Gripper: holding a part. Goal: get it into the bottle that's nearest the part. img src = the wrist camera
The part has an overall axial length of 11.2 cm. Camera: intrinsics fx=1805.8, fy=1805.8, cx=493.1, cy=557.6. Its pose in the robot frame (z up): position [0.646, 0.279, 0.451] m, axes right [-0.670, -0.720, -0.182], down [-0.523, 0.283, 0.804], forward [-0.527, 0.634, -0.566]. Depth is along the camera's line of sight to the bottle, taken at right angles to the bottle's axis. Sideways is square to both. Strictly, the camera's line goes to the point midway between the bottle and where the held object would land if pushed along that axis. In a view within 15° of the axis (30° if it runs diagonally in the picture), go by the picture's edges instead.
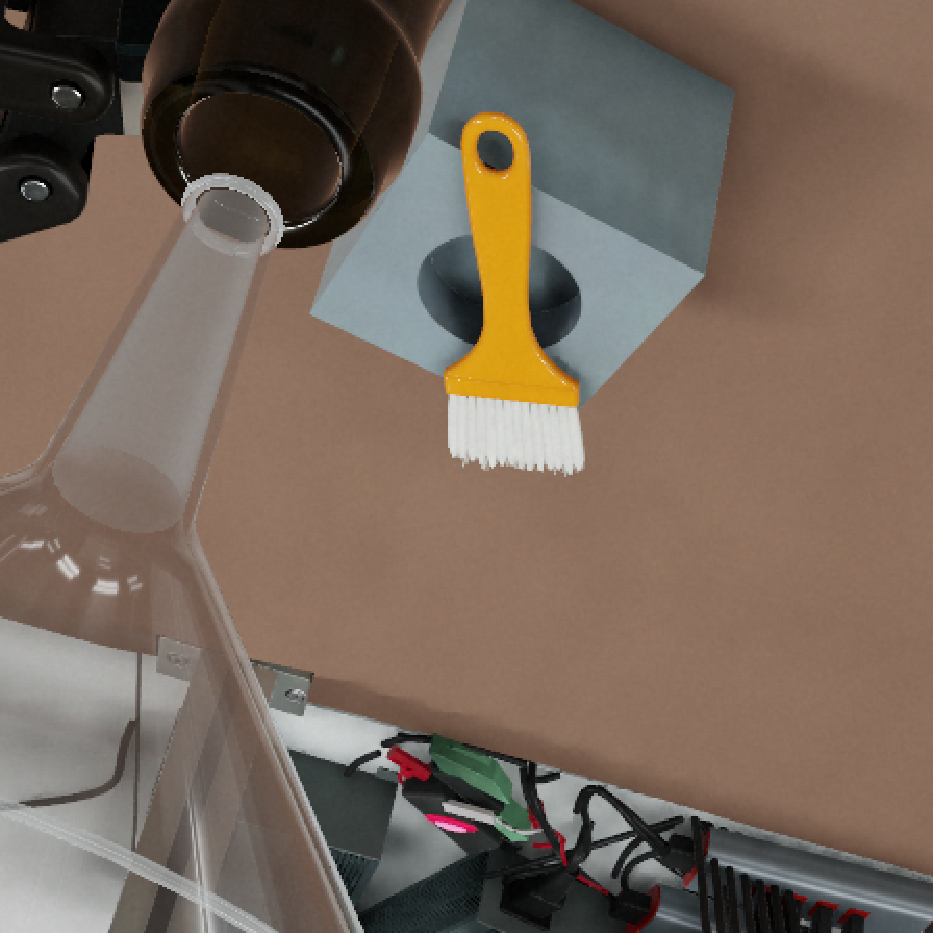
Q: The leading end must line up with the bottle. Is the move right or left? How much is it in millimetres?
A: 0.4 mm right
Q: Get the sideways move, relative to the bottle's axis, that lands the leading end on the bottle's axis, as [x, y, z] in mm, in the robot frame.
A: [1.0, -3.0, 0.0]
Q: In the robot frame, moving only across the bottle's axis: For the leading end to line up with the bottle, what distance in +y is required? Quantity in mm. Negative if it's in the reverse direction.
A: -3.0
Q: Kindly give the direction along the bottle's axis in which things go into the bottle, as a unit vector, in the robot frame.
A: [0.00, 0.00, -1.00]
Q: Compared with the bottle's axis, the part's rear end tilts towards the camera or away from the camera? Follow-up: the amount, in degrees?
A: 1° towards
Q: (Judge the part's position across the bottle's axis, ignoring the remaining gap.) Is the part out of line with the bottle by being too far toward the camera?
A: No
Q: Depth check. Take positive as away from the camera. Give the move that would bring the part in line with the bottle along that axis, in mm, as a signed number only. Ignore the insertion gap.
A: -3.1
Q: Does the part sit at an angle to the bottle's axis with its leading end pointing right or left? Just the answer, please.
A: Right
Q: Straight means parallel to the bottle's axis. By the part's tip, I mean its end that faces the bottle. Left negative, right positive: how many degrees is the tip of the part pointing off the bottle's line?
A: 2°
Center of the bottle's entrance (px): [257, 163]
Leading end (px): [235, 211]
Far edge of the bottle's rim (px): [236, 217]
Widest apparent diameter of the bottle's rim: 175 px
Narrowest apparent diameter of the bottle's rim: 120 px
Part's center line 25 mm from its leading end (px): [169, 365]
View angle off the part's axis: 47°
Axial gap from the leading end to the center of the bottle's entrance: 5.5 mm
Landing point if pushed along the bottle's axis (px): [247, 179]
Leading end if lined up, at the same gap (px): [245, 195]
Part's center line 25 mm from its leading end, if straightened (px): [174, 370]
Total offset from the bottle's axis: 3.1 mm
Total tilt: 2°
